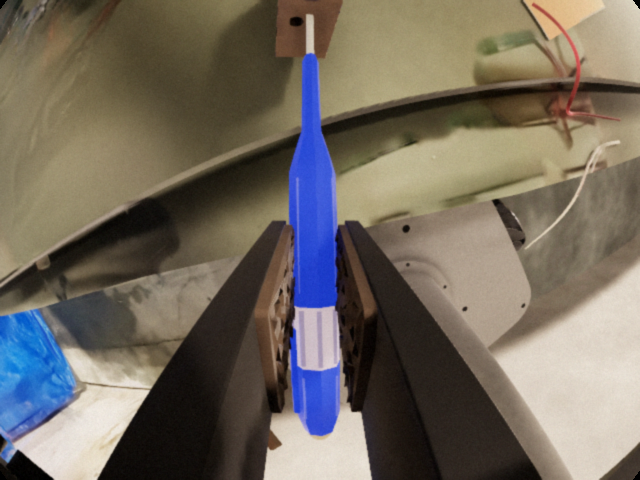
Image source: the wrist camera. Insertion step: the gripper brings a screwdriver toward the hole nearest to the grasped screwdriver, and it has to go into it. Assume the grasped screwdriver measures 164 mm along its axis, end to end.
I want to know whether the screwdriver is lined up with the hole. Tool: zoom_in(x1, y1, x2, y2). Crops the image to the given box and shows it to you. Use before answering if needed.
zoom_in(250, 0, 350, 100)
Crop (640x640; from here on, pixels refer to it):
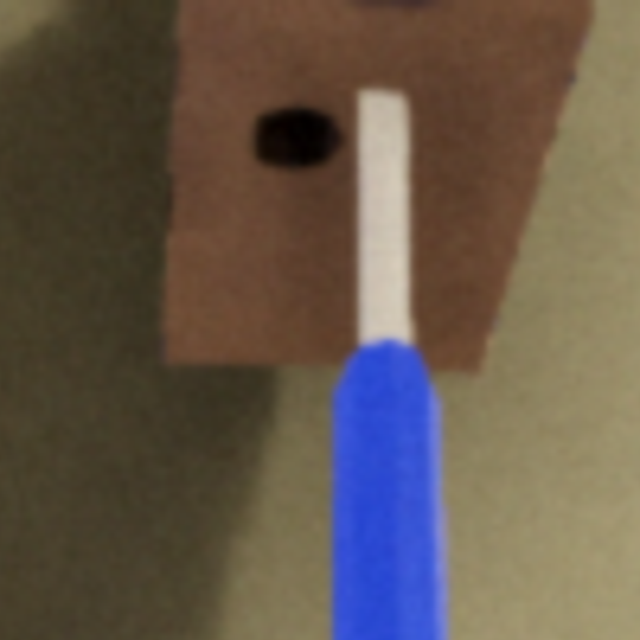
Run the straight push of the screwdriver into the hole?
Not yet. Swing the screwdriver's rear end 3° further from the camera, pivoting on its leading end. Move the screwdriver 6.0 mm to the left and 4.9 mm further from the camera. Then slide it straight in.
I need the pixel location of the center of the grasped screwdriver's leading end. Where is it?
(382,92)
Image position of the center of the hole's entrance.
(294,138)
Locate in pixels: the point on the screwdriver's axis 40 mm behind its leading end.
(388,527)
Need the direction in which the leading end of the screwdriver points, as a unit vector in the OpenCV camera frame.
[-0.03, -1.00, 0.06]
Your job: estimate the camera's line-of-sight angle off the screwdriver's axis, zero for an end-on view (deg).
39°
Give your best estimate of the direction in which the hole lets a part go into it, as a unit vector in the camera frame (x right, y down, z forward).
[-0.03, -1.00, 0.01]
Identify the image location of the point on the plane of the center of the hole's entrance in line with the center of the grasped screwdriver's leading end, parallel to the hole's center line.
(382,89)
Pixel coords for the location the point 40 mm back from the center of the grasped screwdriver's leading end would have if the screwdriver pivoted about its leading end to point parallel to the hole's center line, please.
(395,547)
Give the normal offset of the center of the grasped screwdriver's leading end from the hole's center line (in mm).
7.7 mm
